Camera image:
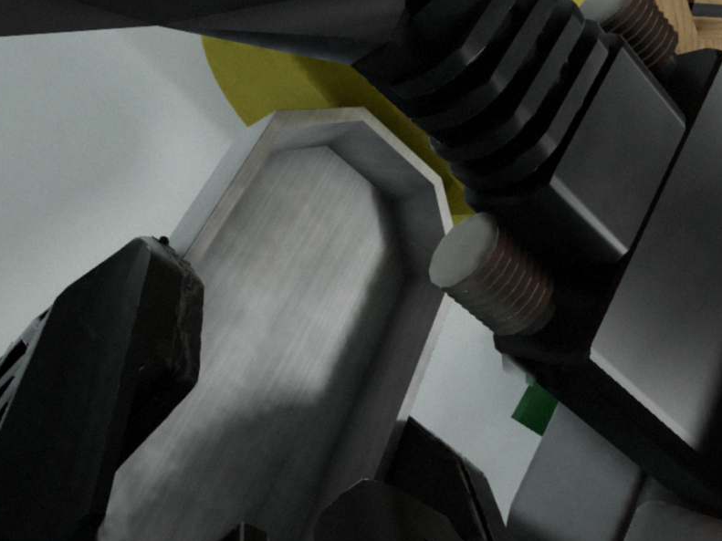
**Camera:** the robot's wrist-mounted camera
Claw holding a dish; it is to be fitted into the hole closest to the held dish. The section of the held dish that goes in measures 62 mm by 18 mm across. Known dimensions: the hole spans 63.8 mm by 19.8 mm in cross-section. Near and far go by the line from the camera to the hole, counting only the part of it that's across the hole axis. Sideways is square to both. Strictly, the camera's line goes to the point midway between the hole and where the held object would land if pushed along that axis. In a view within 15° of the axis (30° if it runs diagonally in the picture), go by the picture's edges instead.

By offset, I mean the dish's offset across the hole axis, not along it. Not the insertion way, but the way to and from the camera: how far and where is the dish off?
2.6 mm too close to the camera
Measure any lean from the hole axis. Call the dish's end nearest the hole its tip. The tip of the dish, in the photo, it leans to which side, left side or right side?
left
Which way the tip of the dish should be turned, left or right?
It should be turned to the right.
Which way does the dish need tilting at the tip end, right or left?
Right
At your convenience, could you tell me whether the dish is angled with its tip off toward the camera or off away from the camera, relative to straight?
Away
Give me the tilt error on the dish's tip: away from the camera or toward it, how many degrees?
Away from the camera, 6°
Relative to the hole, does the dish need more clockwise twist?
Yes.
